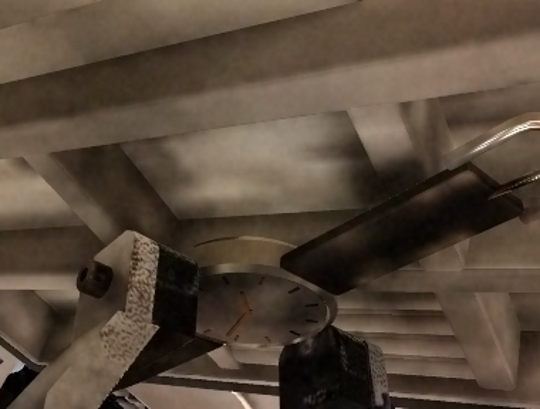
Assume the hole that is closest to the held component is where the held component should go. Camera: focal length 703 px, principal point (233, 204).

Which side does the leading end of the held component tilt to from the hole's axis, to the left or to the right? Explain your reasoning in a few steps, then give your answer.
Leading end at (250, 277)
10 mm back along its center line: (247, 322)
If it were straight, that would be at (235, 320)
The difference has a component of 12.0 px to the right
At about 5.15 px/mm, that's 12.0 / 5.15 = 2.3 mm
Its rear end leans asin(2.3 / 10) = 13° that way, so its leading end points to the left
So: Left
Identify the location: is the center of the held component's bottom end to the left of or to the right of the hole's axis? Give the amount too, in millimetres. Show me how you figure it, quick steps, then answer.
Leading end at (250, 277), hole at (228, 210)
Gap along the axis ≈ 10.6 mm
Pushed straight in, it lands at (265, 236)
Its miss has a component of 42.9 px to the right
Scale that way ≈ 4.79 px/mm
Offset = 42.9 / 4.79 = 9.0 mm
So: Right, 9.0 mm
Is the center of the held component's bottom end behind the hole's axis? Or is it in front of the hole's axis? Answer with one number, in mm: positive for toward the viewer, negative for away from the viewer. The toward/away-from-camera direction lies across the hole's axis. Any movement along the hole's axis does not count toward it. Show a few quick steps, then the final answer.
Leading end at (250, 277), hole at (228, 210)
Gap along the axis ≈ 10.6 mm
Pushed straight in, it lands at (265, 236)
Its miss has a component of 11.5 px away from the viewer
Scale that way ≈ 2.62 px/mm
Offset = 11.5 / 2.62 = 4.4 mm
So: -4.4
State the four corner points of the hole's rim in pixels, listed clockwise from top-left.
(46, 153), (346, 111), (422, 270), (154, 273)
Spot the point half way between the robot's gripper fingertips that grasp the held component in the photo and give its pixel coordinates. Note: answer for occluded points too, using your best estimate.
(243, 302)
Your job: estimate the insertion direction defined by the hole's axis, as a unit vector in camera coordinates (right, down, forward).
[0.30, -0.77, 0.56]
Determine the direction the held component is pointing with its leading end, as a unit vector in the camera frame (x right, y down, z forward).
[0.07, -0.81, 0.58]
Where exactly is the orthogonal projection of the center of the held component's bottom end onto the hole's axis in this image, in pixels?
(212, 252)
